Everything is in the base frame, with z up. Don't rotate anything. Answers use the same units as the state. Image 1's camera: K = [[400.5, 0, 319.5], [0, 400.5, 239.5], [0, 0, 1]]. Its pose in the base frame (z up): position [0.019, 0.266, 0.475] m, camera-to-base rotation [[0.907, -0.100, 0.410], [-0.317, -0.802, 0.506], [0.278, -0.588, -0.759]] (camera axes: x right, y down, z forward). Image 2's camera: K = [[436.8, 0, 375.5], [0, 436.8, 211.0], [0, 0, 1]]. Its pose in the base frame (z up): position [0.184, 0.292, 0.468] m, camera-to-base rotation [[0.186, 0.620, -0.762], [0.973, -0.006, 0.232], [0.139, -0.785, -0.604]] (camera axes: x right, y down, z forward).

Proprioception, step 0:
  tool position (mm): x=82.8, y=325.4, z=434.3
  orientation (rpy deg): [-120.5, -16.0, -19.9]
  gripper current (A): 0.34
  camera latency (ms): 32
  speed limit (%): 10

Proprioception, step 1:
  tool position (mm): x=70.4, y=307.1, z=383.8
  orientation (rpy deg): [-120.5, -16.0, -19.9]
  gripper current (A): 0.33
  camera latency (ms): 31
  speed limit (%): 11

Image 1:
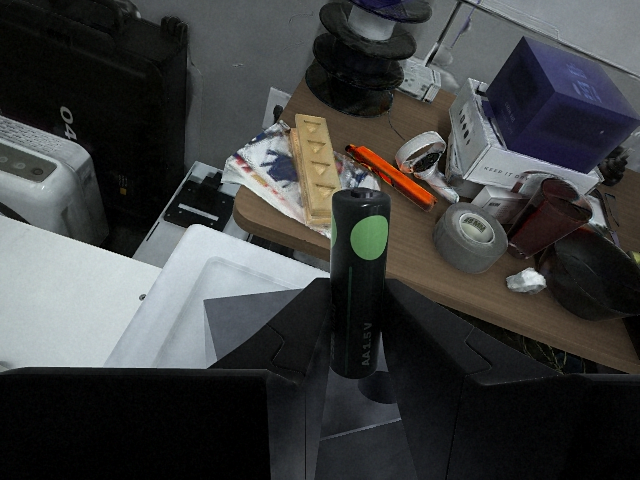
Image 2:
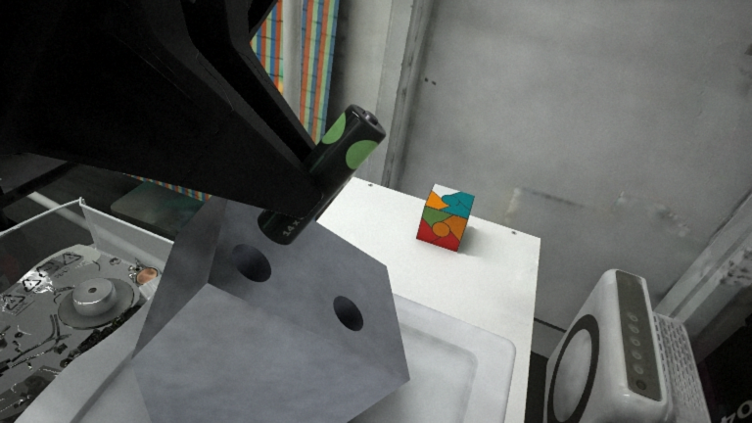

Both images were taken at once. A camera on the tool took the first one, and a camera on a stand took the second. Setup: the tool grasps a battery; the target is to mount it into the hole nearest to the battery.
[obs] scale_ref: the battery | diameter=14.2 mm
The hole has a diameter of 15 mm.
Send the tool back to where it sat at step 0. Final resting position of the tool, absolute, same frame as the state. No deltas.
x=82.8, y=325.4, z=434.3
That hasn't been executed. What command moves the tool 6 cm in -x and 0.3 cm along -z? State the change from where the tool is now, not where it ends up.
x=-60.0, y=0.0, z=-3.0
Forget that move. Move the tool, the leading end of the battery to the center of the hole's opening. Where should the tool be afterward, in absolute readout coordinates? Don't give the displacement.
x=79.7, y=300.0, z=378.4
